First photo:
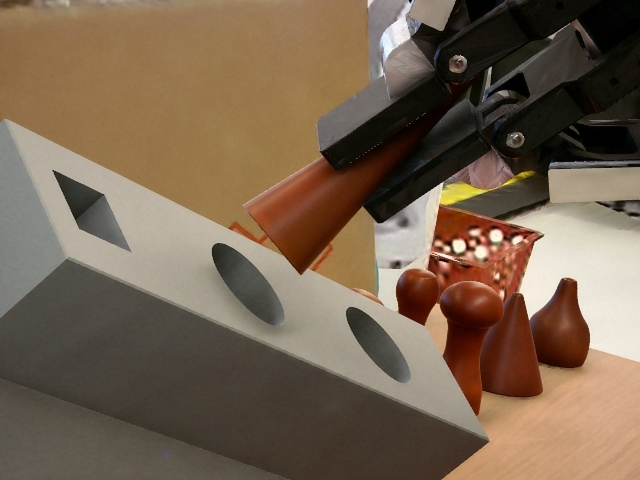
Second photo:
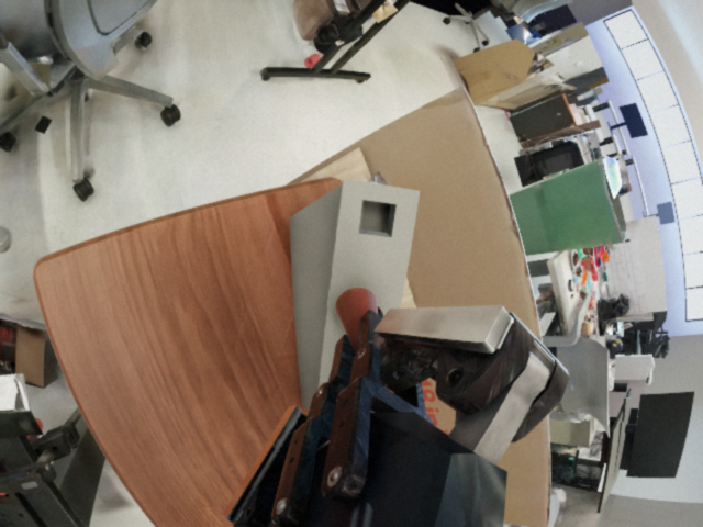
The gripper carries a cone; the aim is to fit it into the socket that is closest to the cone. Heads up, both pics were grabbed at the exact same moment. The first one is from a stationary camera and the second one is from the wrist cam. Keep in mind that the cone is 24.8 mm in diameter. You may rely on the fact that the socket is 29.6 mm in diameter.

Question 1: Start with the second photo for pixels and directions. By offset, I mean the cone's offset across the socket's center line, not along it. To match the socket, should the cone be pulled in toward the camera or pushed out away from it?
Pushed out
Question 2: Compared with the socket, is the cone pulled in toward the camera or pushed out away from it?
Pulled in
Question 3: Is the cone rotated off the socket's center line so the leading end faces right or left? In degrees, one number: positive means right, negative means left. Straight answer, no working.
-7
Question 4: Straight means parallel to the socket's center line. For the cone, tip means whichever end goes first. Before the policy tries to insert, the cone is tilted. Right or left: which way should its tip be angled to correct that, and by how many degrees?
Right, 7 degrees
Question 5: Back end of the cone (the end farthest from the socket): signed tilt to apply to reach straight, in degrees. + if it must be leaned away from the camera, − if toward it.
-17°
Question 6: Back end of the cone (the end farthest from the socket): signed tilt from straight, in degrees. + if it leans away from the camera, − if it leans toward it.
17°
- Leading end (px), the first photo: (271, 240)
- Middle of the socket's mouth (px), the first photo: (248, 284)
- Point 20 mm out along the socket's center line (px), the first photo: (299, 240)
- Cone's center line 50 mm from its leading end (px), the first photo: (412, 122)
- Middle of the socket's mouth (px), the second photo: (362, 321)
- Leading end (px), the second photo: (356, 305)
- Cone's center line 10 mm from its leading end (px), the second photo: (359, 315)
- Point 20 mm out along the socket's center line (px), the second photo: (363, 333)
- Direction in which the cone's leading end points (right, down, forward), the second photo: [-0.15, -0.47, 0.87]
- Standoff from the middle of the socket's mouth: 19.5 mm
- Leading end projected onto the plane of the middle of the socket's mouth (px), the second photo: (355, 295)
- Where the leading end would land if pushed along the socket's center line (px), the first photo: (219, 284)
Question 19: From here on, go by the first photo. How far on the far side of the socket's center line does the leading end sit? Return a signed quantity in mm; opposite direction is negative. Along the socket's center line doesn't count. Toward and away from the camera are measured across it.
-18.3
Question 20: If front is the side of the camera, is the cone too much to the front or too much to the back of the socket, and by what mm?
Too much to the front, 18.3 mm.
